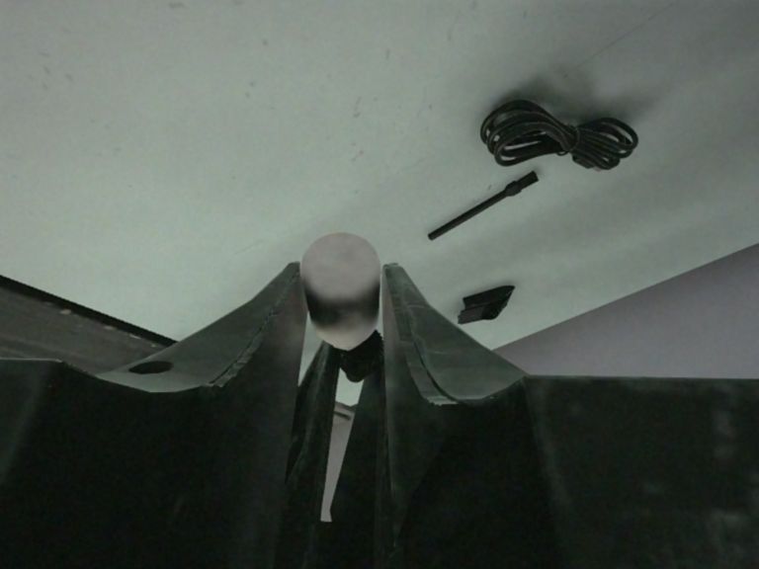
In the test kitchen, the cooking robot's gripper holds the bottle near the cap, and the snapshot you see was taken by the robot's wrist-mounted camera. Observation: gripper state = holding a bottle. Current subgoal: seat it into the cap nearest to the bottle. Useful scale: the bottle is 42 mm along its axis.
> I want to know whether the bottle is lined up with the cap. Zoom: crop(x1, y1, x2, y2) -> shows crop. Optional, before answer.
crop(260, 260, 440, 440)
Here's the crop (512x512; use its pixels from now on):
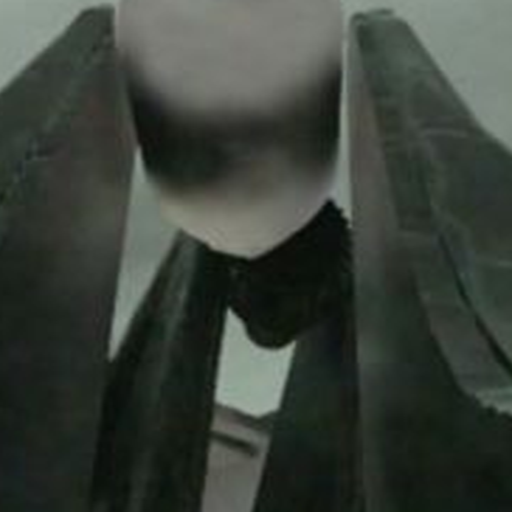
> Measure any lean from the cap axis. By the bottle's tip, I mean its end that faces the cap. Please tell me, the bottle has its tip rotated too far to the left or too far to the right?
Too far to the right.
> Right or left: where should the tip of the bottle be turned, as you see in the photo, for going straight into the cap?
left
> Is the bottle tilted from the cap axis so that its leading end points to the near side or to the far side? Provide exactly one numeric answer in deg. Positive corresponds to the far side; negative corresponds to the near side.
7
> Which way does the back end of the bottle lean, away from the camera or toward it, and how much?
Toward the camera, 7 degrees.
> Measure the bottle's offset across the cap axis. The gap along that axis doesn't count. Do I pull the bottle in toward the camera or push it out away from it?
Push it out away from the camera, 2.9 mm.
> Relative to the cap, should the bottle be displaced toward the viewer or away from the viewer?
Away from the viewer
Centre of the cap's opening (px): (288, 235)
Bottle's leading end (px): (245, 208)
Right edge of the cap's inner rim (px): (345, 245)
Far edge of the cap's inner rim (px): (296, 187)
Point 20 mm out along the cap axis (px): (306, 142)
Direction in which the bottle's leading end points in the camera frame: [-0.02, 0.50, 0.87]
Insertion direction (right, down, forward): [-0.12, 0.59, 0.80]
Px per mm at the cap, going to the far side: 7.4
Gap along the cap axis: 9.4 mm
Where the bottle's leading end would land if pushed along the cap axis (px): (240, 249)
